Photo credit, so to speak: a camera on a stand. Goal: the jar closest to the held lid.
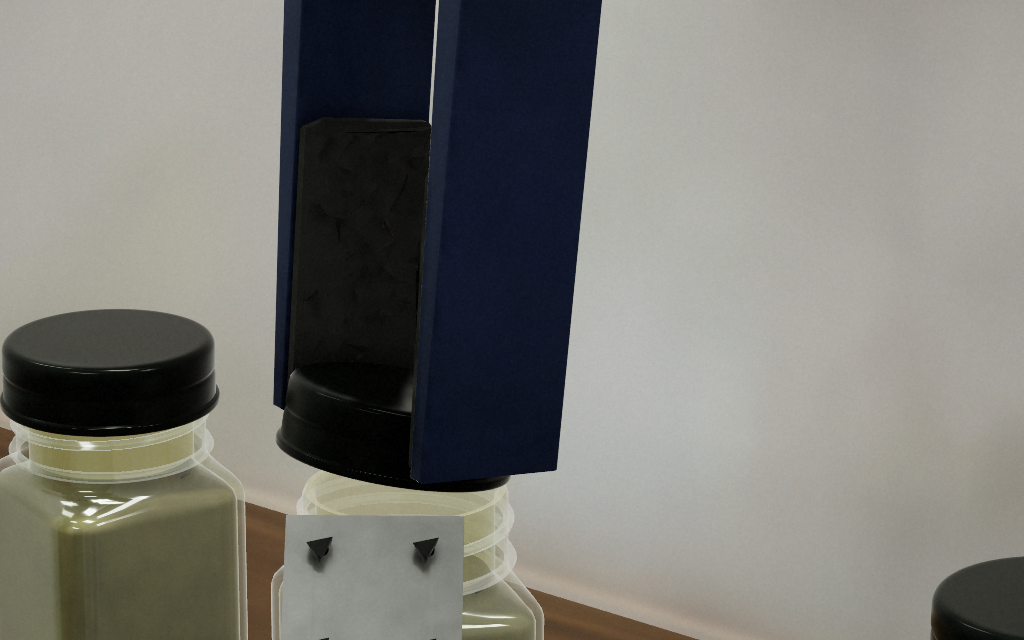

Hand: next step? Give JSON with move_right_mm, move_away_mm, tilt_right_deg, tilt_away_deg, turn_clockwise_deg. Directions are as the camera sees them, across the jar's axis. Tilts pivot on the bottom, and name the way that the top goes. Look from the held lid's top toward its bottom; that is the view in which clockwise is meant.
{"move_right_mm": 2.1, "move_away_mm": -2.4, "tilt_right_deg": -10, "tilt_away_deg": -6, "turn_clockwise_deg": 0}
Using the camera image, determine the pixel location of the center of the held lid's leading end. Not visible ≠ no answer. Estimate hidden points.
(392, 459)
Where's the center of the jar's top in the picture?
(405, 487)
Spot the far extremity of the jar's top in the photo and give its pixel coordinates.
(404, 453)
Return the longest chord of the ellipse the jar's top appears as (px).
205
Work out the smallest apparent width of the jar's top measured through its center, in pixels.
70
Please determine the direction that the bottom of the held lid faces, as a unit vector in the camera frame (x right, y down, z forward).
[-0.17, 0.97, 0.18]
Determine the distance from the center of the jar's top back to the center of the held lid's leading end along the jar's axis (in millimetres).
4
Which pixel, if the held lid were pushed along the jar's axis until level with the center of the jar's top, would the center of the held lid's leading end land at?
(392, 483)
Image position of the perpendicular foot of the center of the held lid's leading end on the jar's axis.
(405, 464)
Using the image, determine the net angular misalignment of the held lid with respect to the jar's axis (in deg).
12
